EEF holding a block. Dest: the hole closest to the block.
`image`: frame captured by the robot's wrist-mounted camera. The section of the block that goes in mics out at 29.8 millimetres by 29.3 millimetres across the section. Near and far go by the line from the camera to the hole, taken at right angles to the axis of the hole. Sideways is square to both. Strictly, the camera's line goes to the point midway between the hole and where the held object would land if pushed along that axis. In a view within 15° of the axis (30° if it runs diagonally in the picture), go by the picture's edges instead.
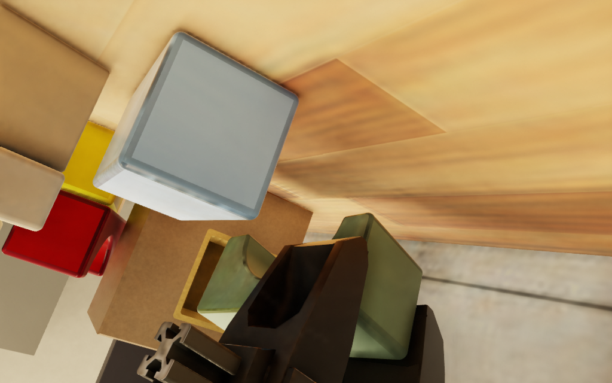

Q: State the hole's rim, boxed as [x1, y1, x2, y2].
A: [179, 234, 280, 337]
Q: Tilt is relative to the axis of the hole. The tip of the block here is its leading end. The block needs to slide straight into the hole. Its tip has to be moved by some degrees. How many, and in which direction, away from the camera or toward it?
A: 17 degrees, away from the camera.
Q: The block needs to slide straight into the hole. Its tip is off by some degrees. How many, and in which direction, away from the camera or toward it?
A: 17 degrees, toward the camera.
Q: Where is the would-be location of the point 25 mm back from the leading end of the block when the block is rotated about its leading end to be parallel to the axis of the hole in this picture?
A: [270, 305]
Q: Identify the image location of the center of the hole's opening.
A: [232, 286]
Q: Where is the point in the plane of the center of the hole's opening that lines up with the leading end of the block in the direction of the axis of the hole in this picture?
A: [216, 285]
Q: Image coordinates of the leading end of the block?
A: [241, 294]
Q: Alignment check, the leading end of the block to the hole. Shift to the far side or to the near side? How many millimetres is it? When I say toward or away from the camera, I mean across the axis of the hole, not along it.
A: 6.8 mm to the far side
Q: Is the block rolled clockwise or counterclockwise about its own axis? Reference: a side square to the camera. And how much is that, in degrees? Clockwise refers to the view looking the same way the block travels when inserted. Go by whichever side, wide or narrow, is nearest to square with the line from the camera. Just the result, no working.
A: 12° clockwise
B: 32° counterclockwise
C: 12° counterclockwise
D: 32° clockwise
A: D
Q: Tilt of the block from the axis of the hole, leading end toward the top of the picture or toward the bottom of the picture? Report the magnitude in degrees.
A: 15° down
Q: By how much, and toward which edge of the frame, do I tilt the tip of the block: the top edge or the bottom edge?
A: 15° toward the top edge
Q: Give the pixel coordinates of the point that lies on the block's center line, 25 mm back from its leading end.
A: [294, 291]
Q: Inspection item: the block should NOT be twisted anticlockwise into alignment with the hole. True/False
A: False
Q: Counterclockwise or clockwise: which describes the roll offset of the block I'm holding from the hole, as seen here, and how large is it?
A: Clockwise, 12°.
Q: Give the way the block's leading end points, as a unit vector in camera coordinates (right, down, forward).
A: [-0.75, 0.18, 0.64]
